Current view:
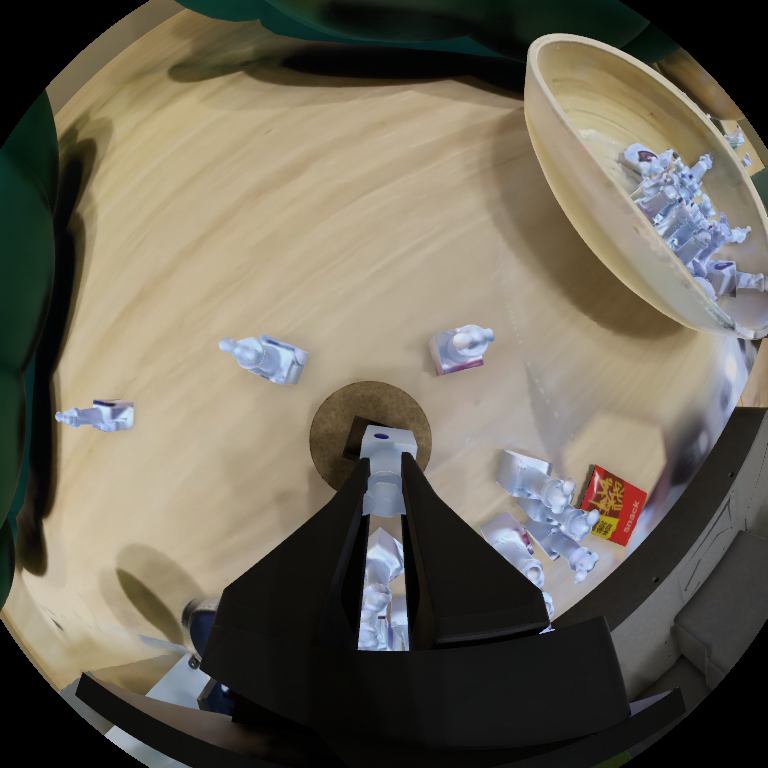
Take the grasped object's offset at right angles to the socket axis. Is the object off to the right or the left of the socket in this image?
The right

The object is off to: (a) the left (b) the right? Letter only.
b

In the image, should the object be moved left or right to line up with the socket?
Left

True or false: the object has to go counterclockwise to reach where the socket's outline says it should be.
False.

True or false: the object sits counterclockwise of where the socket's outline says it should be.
True.

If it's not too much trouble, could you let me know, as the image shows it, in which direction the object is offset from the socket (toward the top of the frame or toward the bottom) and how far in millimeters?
Toward the bottom of the frame, 2.7 mm

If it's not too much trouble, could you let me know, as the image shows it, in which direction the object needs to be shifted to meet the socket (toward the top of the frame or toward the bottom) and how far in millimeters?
Toward the top of the frame, 2.7 mm

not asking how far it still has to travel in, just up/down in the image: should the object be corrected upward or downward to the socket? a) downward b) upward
b

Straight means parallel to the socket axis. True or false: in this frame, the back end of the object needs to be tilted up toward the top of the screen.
True

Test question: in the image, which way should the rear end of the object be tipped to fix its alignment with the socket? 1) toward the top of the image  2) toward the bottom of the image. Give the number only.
1

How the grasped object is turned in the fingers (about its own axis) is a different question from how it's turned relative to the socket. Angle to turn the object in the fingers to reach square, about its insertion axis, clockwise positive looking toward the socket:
-8°
